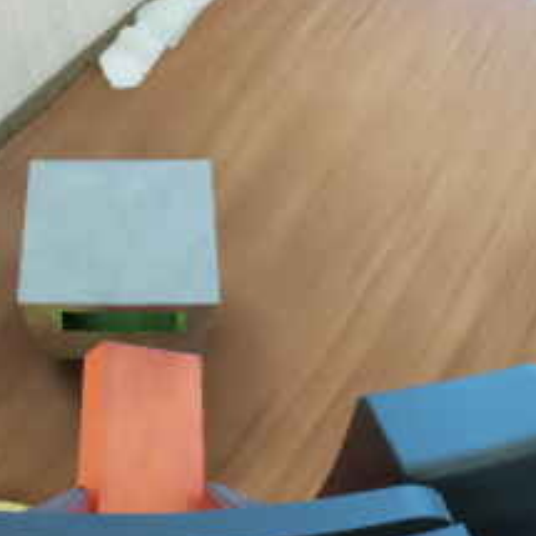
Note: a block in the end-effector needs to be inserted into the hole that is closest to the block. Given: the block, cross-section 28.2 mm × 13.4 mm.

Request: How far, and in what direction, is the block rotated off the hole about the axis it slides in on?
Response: 26 degrees clockwise

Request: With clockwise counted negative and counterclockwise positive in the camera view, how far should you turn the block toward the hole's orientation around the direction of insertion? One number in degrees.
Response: +26°

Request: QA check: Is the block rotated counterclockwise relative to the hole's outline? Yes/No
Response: No

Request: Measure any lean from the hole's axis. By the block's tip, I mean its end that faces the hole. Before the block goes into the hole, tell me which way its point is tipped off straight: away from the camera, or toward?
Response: Away

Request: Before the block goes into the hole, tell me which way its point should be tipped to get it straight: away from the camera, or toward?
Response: Toward

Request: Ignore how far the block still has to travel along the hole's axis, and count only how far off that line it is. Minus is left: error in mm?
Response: 6.4 mm

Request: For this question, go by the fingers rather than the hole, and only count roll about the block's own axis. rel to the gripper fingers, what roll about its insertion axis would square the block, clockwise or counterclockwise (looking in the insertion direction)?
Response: counterclockwise

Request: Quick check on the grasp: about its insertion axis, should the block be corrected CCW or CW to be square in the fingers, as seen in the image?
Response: CCW
